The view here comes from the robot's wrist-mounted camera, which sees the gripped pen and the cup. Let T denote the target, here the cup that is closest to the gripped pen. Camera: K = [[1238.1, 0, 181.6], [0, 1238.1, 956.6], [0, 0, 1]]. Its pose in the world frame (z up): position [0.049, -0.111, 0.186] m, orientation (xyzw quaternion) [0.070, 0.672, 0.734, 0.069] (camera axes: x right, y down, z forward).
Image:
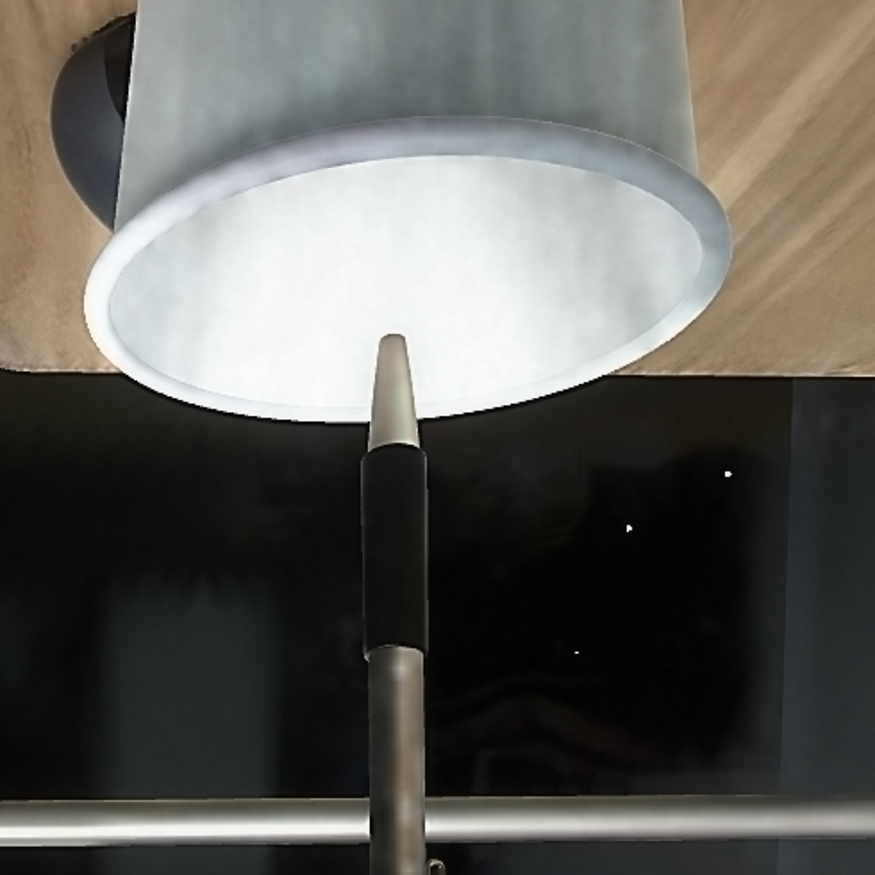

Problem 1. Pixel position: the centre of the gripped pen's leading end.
[392, 341]

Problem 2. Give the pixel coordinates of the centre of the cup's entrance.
[393, 318]

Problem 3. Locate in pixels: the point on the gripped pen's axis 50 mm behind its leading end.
[395, 666]

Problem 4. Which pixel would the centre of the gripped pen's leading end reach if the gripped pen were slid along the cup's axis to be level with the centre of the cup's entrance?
[392, 333]

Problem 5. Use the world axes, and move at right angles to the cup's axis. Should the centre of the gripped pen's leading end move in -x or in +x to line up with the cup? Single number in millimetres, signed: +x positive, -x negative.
-0.3

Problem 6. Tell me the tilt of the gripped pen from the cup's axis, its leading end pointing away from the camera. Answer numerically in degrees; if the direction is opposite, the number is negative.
+11.7

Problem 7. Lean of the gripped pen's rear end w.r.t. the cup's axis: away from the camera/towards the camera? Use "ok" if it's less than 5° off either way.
towards

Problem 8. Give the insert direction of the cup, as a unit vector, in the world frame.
[0.00, 0.00, -1.00]

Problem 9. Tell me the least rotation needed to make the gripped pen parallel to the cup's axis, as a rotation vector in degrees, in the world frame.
[-12, 1, 0]

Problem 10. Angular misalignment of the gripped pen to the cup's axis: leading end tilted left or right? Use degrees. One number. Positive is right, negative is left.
-0.8

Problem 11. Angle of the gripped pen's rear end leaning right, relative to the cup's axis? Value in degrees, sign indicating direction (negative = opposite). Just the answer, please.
+0.8

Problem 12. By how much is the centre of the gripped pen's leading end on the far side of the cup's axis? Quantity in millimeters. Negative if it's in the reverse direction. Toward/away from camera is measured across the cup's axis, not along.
+5.5

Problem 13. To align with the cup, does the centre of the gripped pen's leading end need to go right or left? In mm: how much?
right, 0.2 mm

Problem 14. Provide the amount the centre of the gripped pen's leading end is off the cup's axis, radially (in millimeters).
5.5 mm
